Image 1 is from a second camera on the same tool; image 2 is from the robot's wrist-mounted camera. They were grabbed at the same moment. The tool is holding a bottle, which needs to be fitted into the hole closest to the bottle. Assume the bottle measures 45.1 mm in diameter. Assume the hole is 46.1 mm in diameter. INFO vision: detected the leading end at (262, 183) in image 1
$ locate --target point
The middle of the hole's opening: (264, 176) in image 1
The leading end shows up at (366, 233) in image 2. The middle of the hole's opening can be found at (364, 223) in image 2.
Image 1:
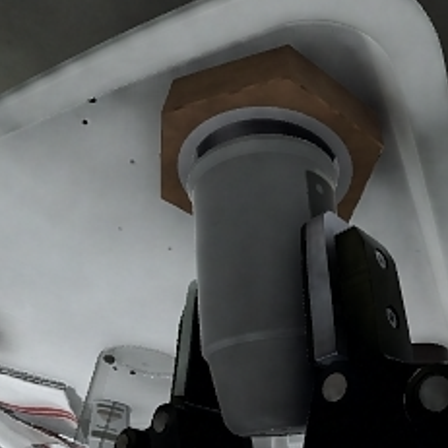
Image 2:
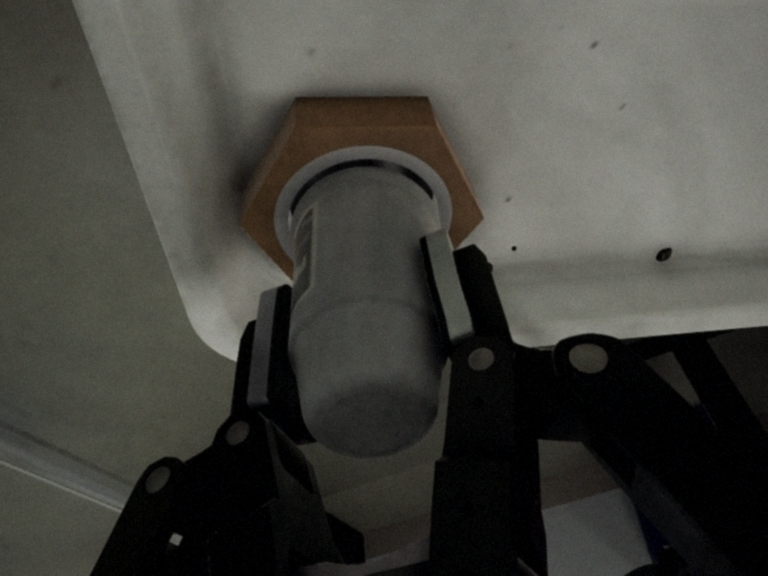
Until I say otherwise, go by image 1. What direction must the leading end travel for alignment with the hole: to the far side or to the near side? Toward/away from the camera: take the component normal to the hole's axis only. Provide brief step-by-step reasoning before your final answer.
Image 1: leading end at (262, 183), hole at (264, 176)
Image 2: leading end at (366, 233), hole at (364, 223)
Let g be the gap along the axis, d the offset away from image 1's camera, and s the offset to the right in image 1
s ≈ -0.6 mm
In image 1 it looks 2.0 mm out along the axis: 0.72 g + 0.69 d = 2.0
In image 2 it looks 3.2 mm out along the axis: 0.64 g - 0.67 d - 0.38 s = 3.2
Solving: g = 3.7 mm, d = -0.9 mm
Final answer: Far side
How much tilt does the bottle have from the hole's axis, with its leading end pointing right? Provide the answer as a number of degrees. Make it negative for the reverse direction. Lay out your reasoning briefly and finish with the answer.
Leading end at (262, 183)
50 mm back along its center line: (278, 343)
If it were straight, that would be at (253, 335)
The difference has a component of 25.3 px right
At about 4.2 px/mm, that's 25.3 / 4.2 = 6.0 mm
Its rear end leans asin(6.0 / 50) = 7° that way, so its leading end points left
Final answer: -7
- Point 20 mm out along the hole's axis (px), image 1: (261, 227)
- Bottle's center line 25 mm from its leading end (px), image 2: (367, 283)
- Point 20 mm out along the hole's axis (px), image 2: (369, 268)
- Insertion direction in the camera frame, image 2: [-0.10, -0.72, 0.69]
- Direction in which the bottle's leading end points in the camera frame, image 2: [-0.04, -0.61, 0.79]
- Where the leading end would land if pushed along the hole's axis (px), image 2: (365, 225)
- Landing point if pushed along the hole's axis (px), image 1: (262, 174)
